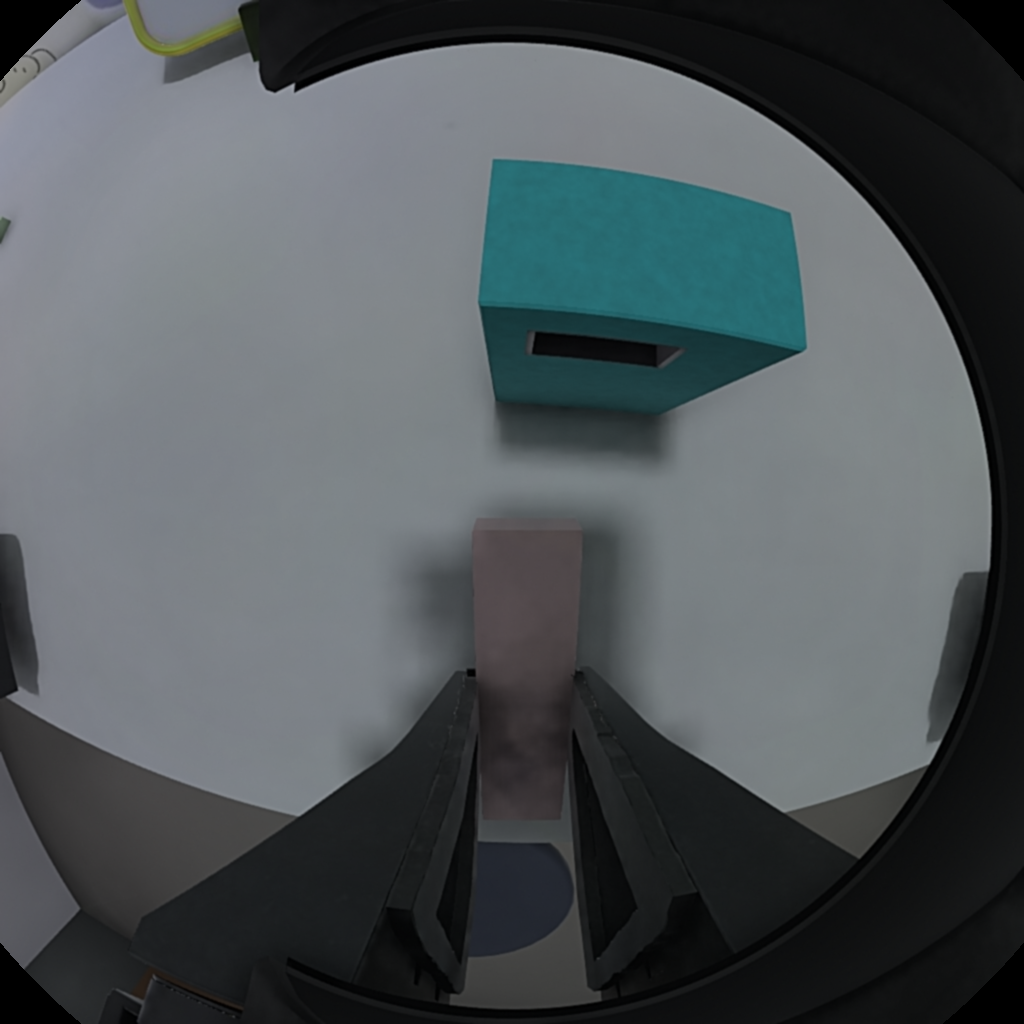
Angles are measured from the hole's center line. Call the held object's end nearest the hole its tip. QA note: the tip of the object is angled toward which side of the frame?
Left
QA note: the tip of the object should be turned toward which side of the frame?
Right
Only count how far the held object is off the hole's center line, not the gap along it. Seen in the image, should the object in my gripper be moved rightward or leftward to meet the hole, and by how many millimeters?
Rightward, 11 mm
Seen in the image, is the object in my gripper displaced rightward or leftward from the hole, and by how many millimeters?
Leftward, 11 mm
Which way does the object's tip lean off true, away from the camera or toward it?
Toward
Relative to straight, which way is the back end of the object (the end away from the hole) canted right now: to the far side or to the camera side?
Far side
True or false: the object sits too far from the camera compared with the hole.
True
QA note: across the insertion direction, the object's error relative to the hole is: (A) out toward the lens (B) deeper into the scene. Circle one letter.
B
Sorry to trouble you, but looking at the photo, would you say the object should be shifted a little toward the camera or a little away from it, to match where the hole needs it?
toward
